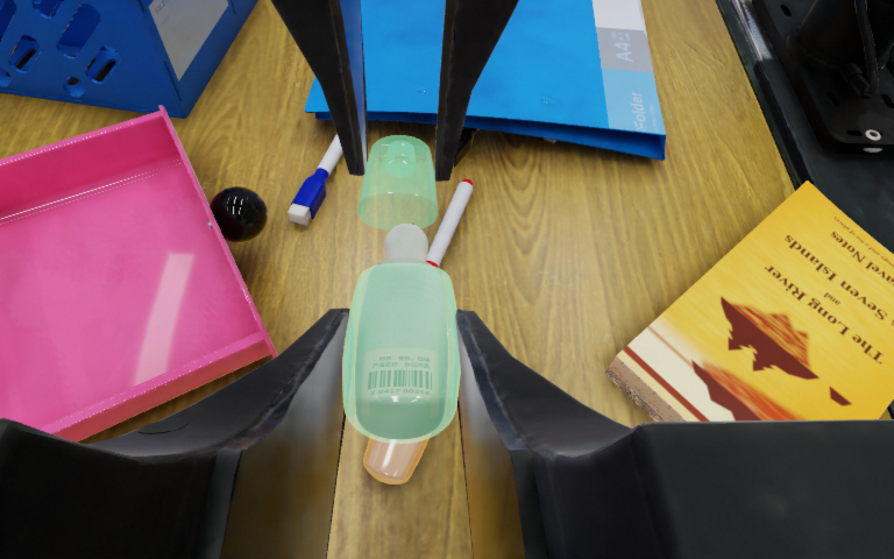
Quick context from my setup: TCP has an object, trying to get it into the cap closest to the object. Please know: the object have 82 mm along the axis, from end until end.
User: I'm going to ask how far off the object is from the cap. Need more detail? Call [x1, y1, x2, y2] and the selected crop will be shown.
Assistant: [330, 160, 490, 320]
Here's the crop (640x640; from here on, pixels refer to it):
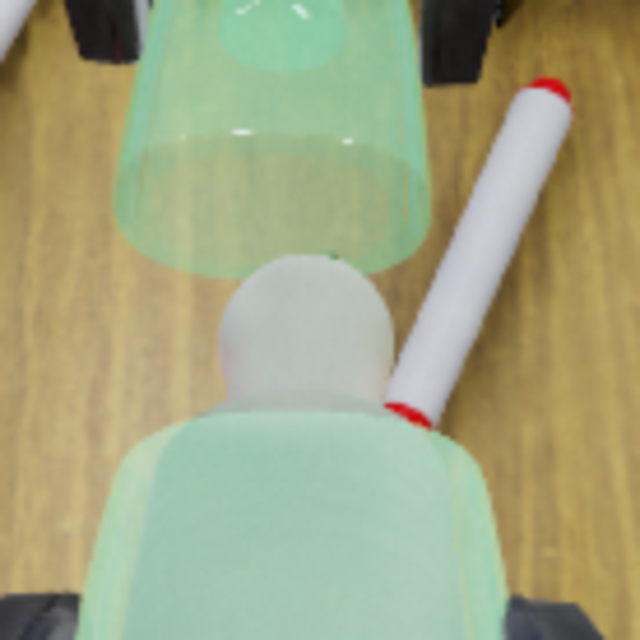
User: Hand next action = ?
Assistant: Tilt the object's tail end 10° away from the camera, pivoting on its leading end. Move the object 3.2 mm left and 3.0 mm toward the camera. Then push it straight in.
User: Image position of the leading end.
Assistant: (310, 257)
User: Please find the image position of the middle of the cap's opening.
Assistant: (272, 210)
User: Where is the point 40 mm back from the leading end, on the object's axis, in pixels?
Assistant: (298, 559)
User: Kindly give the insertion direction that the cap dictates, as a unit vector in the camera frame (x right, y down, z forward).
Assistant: [-0.02, -0.71, 0.71]
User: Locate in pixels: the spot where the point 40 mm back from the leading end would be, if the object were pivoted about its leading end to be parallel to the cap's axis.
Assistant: (296, 639)
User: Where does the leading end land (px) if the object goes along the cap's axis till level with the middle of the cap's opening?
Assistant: (311, 242)
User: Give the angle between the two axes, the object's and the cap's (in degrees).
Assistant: 10°
